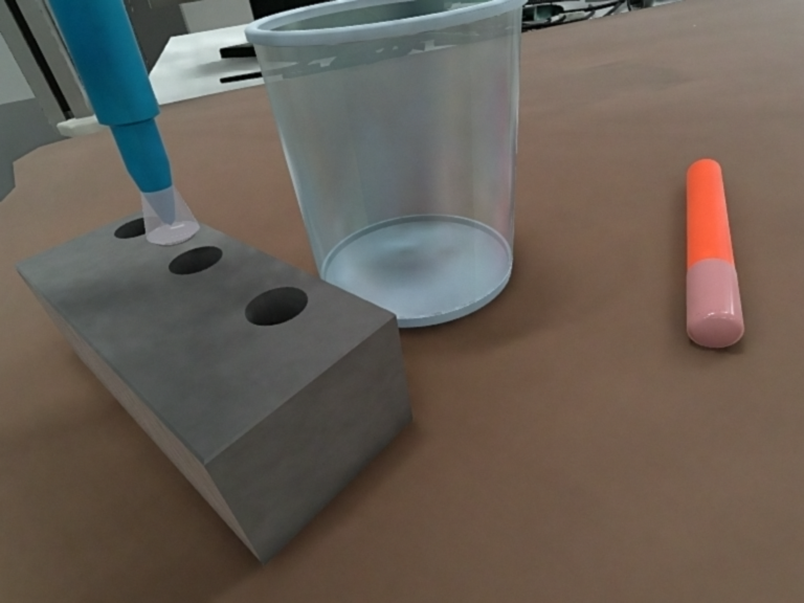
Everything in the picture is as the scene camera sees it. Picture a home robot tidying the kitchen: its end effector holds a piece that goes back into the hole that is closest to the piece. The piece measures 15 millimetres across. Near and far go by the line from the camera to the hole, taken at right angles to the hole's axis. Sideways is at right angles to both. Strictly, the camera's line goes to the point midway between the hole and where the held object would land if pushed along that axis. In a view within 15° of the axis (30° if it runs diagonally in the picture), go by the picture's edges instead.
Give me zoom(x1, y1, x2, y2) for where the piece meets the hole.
zoom(40, 50, 330, 340)
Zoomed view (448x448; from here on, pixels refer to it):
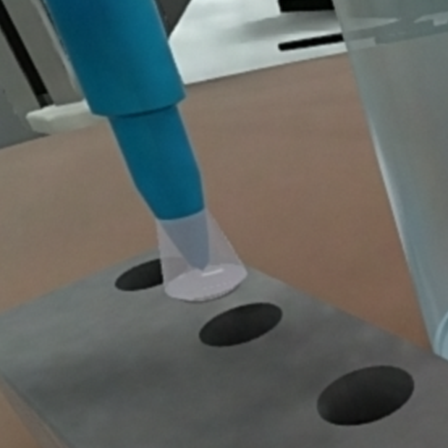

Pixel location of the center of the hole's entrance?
(241, 323)

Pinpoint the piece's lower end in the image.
(210, 290)

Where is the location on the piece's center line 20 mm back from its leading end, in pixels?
(172, 190)

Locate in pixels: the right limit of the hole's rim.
(281, 309)

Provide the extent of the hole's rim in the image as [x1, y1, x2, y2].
[199, 302, 282, 346]

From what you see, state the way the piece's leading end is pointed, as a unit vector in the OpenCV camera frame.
[0.08, 0.83, 0.56]

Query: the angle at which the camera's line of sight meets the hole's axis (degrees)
64

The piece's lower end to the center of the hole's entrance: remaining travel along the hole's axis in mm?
10.8 mm

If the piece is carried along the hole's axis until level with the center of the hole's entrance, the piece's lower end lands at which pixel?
(231, 336)

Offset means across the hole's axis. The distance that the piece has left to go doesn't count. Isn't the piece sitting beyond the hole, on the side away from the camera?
No

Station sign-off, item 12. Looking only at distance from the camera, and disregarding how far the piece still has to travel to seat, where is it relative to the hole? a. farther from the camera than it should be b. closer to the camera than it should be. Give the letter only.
b

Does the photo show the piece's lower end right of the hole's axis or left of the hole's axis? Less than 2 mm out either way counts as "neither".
Left

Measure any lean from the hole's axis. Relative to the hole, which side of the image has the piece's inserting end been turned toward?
Left

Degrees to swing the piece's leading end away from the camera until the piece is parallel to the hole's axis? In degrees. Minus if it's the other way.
1
